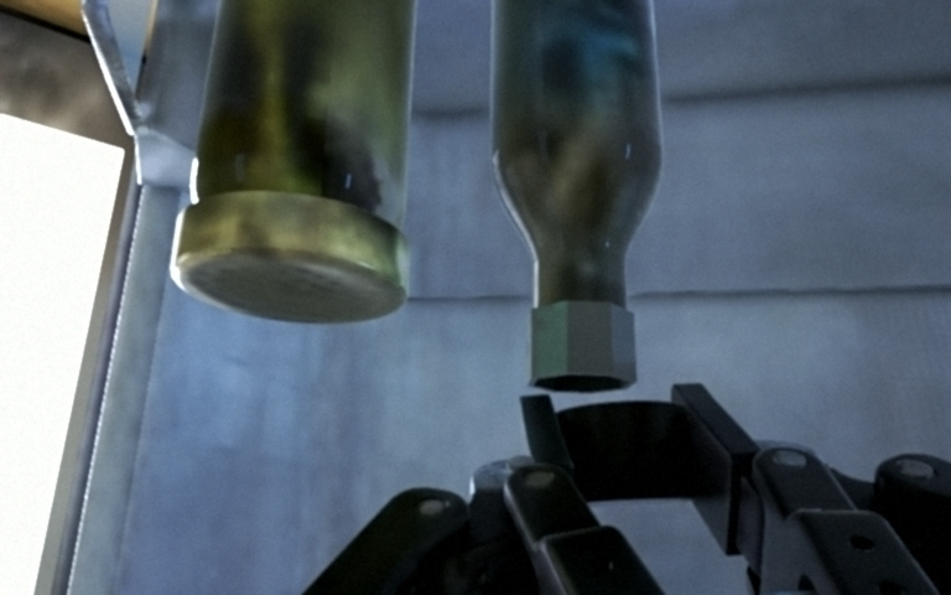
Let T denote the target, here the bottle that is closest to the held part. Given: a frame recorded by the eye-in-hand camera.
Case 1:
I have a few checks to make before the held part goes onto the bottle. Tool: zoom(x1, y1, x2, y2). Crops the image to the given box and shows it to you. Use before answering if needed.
zoom(500, 250, 830, 580)
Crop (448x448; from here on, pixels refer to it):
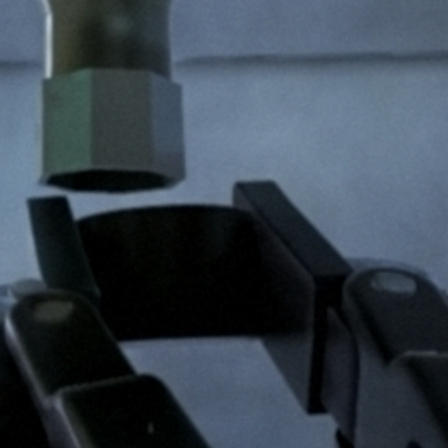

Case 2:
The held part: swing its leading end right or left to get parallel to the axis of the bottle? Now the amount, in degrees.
3° right

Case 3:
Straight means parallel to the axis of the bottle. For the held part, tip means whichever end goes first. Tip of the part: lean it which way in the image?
Right

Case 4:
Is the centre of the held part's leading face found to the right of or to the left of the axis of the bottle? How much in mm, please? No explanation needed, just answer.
8.0 mm right
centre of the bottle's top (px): [108, 182]
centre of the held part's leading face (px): [158, 219]
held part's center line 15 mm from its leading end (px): [168, 312]
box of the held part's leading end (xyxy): [66, 202, 253, 234]
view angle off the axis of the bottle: 80°
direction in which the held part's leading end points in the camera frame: [-0.04, -0.95, 0.32]
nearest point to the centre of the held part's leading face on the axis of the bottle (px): [110, 220]
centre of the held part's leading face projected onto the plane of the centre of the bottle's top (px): [156, 181]
